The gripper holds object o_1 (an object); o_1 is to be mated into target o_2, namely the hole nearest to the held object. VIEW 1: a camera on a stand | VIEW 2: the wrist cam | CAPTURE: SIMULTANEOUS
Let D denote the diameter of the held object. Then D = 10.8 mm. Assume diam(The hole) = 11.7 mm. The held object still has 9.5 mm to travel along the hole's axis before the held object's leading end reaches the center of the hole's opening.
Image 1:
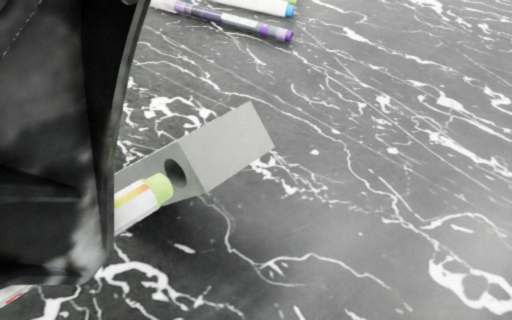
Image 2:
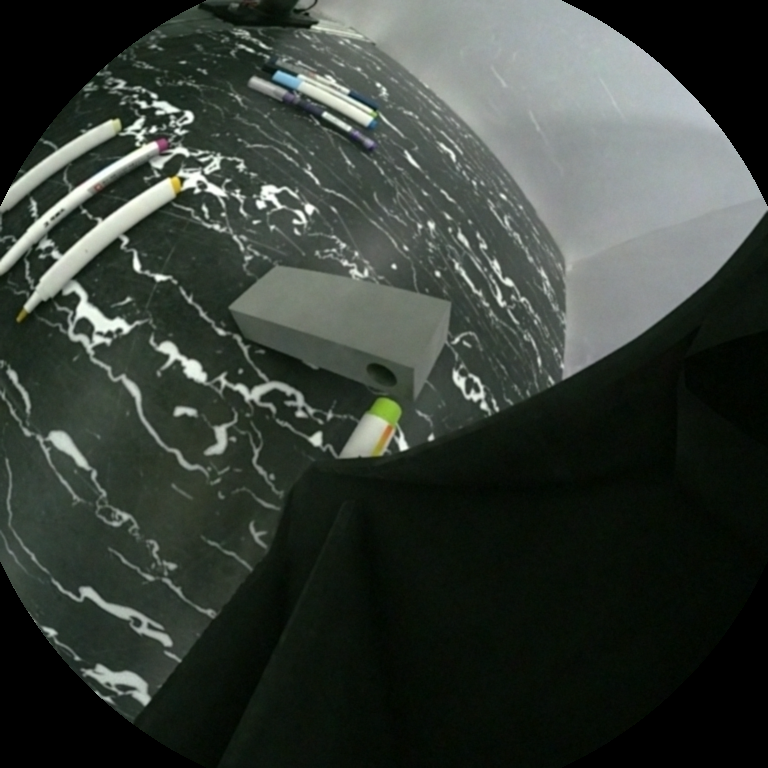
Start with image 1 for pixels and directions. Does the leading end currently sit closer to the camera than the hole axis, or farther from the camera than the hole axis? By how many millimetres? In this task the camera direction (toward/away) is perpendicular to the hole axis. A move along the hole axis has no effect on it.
Closer, 8 mm
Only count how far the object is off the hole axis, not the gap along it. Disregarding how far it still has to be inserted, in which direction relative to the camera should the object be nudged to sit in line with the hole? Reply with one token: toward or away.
away
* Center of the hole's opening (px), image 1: (175, 173)
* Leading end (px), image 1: (164, 184)
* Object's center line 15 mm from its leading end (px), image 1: (126, 207)
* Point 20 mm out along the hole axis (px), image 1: (127, 202)
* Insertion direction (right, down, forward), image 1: [0.66, -0.44, 0.61]
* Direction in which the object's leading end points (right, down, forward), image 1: [0.66, -0.43, 0.62]
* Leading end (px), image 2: (389, 406)
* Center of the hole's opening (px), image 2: (381, 375)
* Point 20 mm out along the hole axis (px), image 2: (351, 422)
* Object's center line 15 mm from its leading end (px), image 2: (367, 445)
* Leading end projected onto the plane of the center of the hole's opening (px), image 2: (401, 384)
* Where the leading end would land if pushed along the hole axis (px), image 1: (186, 171)
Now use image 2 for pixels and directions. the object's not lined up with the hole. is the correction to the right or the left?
to the left
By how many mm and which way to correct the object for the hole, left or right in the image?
7 mm left
